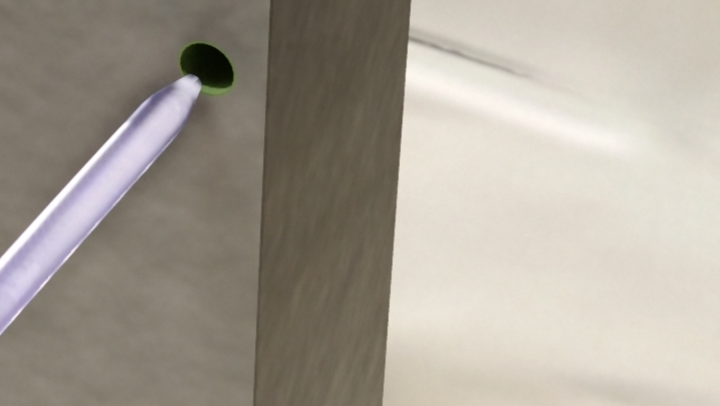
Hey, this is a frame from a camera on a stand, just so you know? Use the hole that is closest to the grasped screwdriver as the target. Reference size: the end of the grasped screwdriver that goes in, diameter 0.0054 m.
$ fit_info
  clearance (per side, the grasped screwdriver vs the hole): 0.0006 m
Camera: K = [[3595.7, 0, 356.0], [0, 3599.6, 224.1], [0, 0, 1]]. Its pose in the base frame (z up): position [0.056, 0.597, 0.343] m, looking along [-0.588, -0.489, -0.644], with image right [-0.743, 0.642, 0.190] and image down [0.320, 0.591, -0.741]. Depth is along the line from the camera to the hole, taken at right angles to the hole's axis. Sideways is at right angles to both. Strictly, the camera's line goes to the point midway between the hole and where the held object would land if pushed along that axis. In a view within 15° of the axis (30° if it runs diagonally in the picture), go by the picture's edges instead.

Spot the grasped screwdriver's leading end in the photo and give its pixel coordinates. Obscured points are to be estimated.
(193, 82)

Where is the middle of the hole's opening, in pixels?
(207, 68)

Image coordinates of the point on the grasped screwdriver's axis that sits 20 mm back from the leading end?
(107, 178)

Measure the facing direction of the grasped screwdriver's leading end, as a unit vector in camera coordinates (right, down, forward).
[0.43, -0.55, 0.72]

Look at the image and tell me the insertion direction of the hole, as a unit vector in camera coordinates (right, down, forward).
[0.39, -0.54, 0.74]

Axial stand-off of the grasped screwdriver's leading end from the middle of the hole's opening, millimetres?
1.0 mm

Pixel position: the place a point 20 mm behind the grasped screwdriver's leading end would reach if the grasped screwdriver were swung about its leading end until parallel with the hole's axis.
(114, 177)

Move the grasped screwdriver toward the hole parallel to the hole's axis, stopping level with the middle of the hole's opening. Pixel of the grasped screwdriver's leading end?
(196, 78)

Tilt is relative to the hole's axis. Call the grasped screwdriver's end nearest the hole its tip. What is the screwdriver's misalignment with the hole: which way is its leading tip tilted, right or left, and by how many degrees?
Right, 2 degrees

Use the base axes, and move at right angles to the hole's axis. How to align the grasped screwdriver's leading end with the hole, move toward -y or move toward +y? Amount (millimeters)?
0.9 mm +y

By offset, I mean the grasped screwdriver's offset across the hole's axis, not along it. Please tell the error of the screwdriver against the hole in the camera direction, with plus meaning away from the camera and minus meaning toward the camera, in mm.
+2.1 mm

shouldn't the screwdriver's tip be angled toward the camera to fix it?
no

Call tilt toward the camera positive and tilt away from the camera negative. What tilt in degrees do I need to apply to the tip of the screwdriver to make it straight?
-2°

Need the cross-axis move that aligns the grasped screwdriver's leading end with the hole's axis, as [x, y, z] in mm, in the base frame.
[-0.4, 0.9, 1.8]

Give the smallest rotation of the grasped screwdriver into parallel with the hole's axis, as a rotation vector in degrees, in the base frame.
[1, -1, 2]

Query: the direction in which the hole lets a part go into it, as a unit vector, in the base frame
[-0.90, -0.43, 0.00]
